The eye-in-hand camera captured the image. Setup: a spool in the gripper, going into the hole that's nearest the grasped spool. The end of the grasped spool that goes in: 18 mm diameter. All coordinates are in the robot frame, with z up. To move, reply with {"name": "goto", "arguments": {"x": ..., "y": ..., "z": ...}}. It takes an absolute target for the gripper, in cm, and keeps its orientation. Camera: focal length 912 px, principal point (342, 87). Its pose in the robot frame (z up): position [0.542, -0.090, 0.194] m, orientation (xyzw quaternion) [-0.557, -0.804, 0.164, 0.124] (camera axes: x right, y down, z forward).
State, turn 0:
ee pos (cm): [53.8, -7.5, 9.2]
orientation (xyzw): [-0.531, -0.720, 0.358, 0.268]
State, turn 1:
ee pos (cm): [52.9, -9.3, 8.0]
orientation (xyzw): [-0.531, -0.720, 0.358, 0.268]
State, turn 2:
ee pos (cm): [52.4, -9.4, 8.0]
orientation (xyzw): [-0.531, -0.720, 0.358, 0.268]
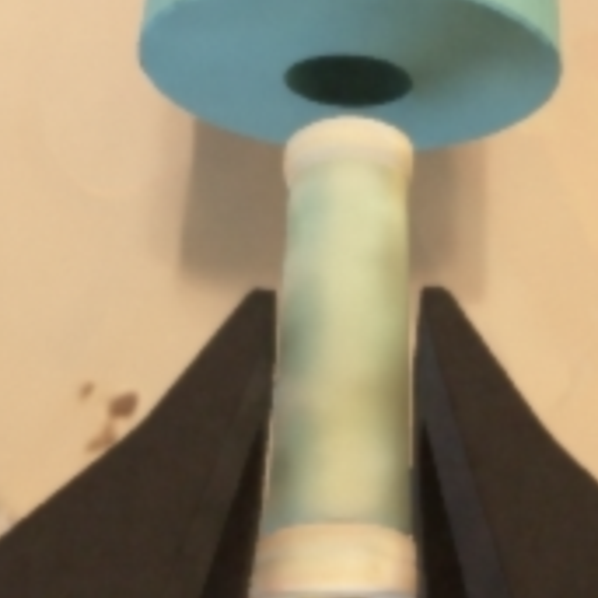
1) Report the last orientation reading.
[-0.531, -0.720, 0.358, 0.268]
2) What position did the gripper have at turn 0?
[53.8, -7.5, 9.2]
